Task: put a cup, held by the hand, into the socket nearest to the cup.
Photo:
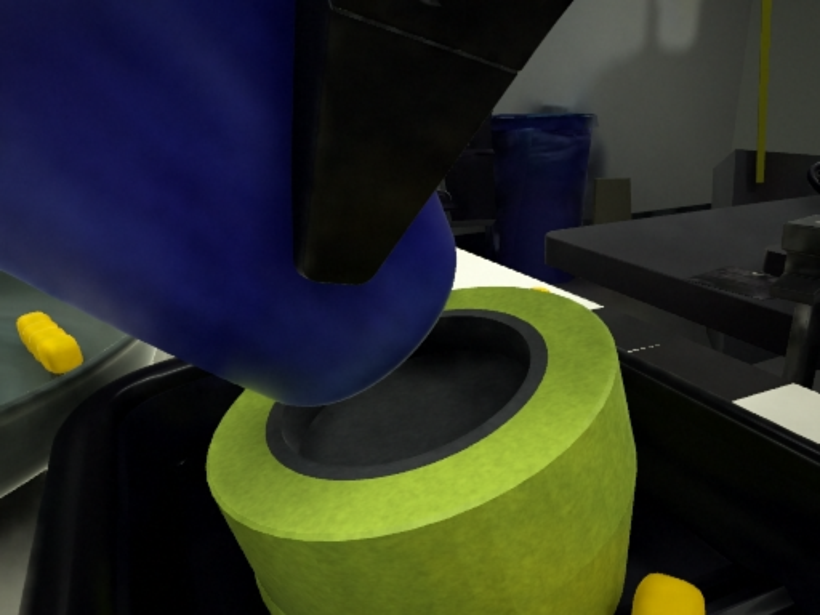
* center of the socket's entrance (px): (403, 379)
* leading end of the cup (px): (361, 312)
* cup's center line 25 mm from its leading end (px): (285, 233)
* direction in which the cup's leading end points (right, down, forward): [0.55, 0.62, 0.56]
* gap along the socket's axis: 16 mm
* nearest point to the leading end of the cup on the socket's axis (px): (380, 316)
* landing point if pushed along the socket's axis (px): (384, 373)

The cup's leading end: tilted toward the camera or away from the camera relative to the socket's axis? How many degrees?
12.3 deg away

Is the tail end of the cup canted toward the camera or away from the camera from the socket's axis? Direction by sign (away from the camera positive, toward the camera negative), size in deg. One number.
-12.3

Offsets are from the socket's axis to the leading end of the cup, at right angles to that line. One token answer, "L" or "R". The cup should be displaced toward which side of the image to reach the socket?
R

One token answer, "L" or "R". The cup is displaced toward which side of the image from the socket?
L

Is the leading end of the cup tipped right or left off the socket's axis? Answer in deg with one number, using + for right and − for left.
19.7

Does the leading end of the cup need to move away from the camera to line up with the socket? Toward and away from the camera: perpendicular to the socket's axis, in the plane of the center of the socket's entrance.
no
